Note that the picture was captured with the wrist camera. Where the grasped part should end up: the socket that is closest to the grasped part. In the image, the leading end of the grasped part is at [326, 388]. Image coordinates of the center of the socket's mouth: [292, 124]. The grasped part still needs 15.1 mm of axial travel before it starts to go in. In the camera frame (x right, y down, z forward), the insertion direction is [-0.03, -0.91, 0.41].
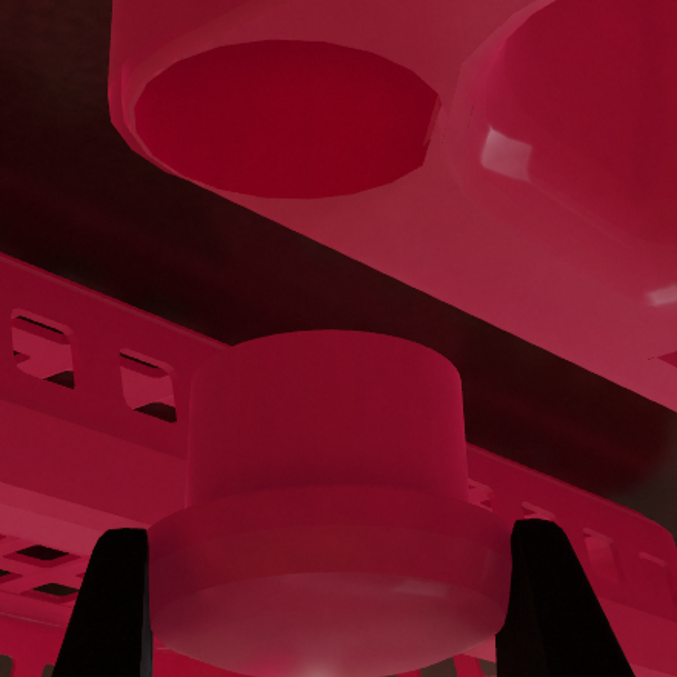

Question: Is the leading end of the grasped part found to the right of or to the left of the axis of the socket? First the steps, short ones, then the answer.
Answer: Leading end at [326, 388], socket at [292, 124]
Gap along the axis ≈ 15.1 mm
Pushed straight in, it lands at [326, 223]
Its miss has a component of 34.0 px to the right
Scale that way ≈ 12.41 px/mm
Offset = 34.0 / 12.41 = 2.7 mm
Answer: Right

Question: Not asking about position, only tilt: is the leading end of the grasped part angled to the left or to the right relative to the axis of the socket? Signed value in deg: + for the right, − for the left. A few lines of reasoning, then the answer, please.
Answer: Leading end at [326, 388]
20 mm back along its center line: [329, 626]
If it were straight, that would be at [327, 629]
The difference has a component of 2.2 px to the right
At about 13.03 px/mm, that's 2.2 / 13.03 = 0.2 mm
Its tail end leans asin(0.2 / 20) = 1° that way, so its leading end points to the left
Answer: -1

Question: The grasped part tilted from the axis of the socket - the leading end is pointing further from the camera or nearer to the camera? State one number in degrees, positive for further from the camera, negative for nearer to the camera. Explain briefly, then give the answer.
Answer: Leading end at [326, 388]
20 mm back along its center line: [329, 626]
If it were straight, that would be at [327, 629]
The difference has a component of 2.6 px nearer to the camera
At about 3.17 px/mm, that's 2.6 / 3.17 = 0.8 mm
Its tail end leans asin(0.8 / 20) = 2° that way, so its leading end points further from the camera
Answer: 2

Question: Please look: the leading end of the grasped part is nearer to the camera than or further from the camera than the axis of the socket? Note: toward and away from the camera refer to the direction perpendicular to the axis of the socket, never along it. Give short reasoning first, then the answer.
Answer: Leading end at [326, 388], socket at [292, 124]
Gap along the axis ≈ 15.1 mm
Pushed straight in, it lands at [326, 223]
Its miss has a component of 97.9 px further from the camera
Scale that way ≈ 5.89 px/mm
Offset = 97.9 / 5.89 = 16.6 mm
Answer: Further
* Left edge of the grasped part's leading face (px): [190, 389]
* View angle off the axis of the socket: 60°
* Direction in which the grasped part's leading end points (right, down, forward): [-0.04, -0.90, 0.44]
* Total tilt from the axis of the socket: 2°
